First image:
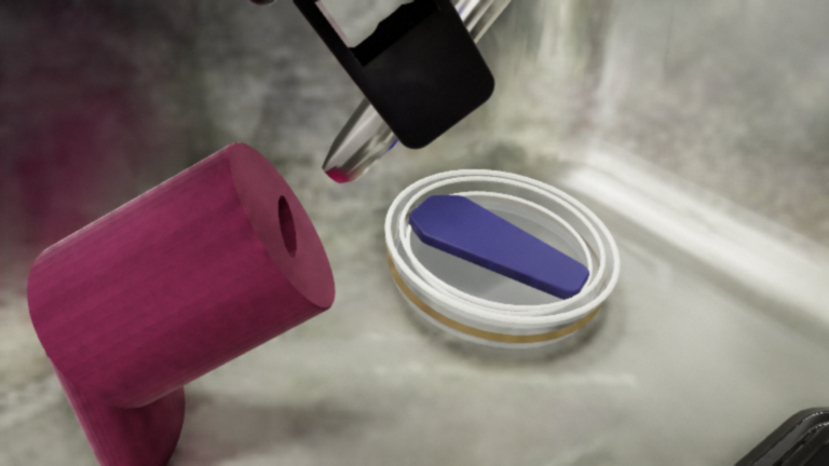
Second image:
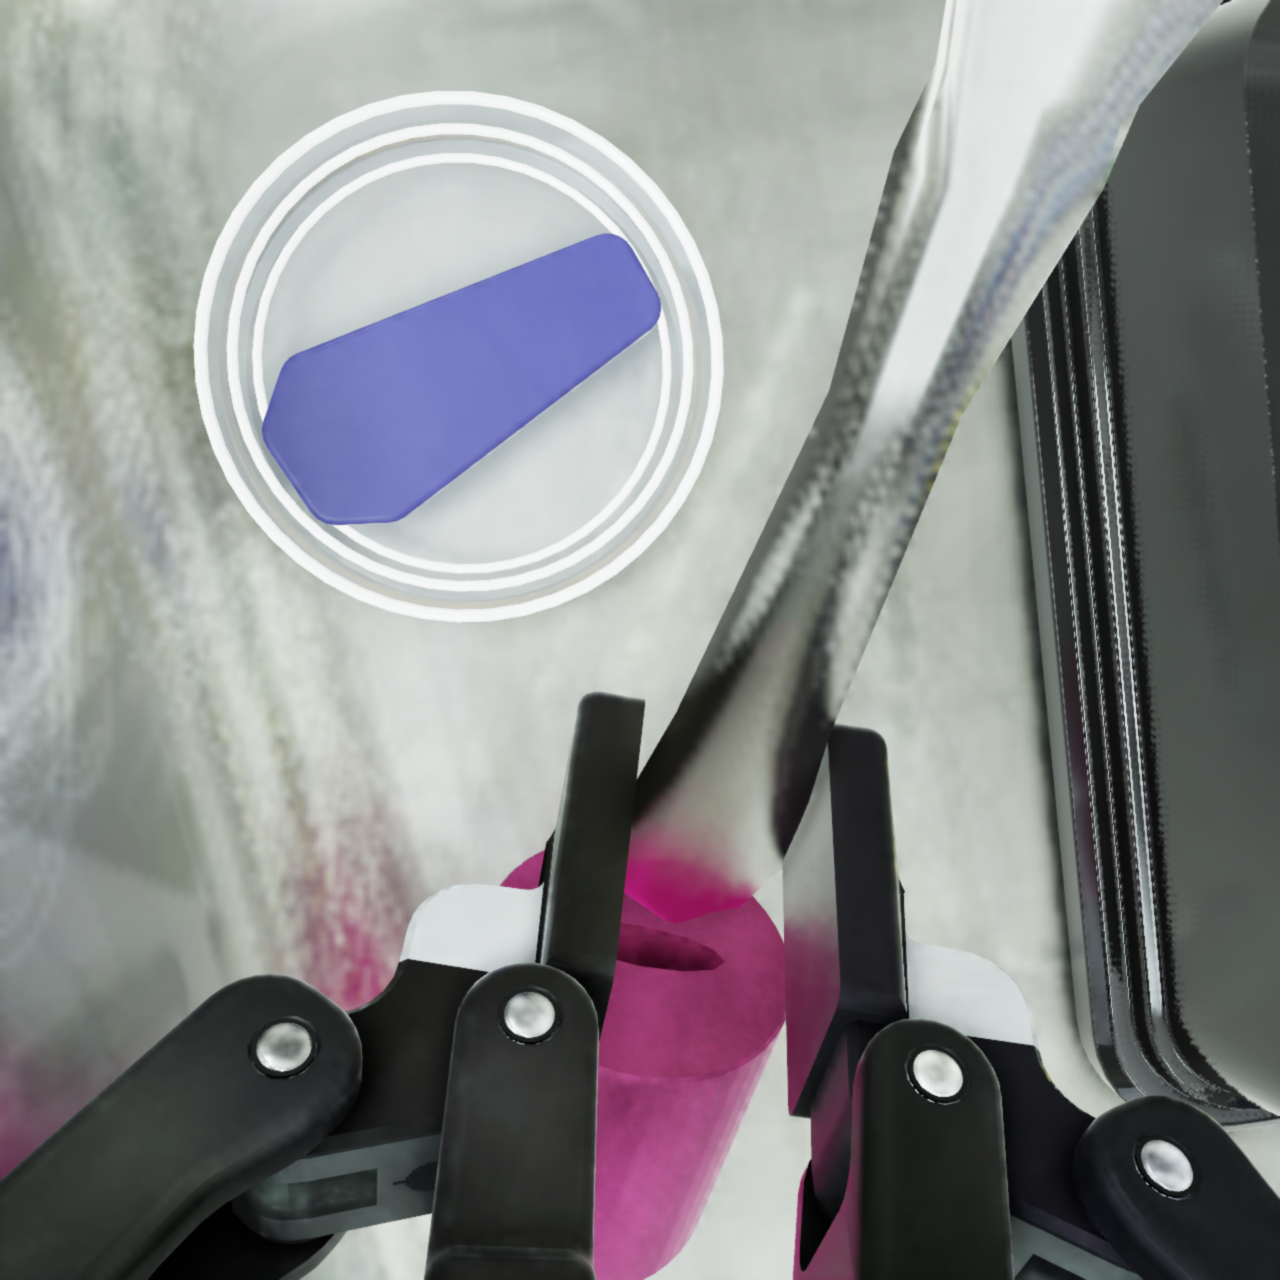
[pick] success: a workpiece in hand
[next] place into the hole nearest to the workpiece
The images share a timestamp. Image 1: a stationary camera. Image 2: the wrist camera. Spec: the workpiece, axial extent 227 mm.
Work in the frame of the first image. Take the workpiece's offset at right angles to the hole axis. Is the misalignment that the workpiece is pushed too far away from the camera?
No

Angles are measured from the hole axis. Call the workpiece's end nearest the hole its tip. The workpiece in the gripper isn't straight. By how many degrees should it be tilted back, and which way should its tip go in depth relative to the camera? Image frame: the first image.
10°, tip toward the camera

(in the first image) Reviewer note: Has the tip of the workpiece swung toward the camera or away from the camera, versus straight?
The tip has swung 10° away from the camera.

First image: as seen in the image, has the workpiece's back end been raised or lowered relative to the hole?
it's been raised.

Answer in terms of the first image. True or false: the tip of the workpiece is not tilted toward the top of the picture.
True

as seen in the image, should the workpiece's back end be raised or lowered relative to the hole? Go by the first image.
it should be lowered.

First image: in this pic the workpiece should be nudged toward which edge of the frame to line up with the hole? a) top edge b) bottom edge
b
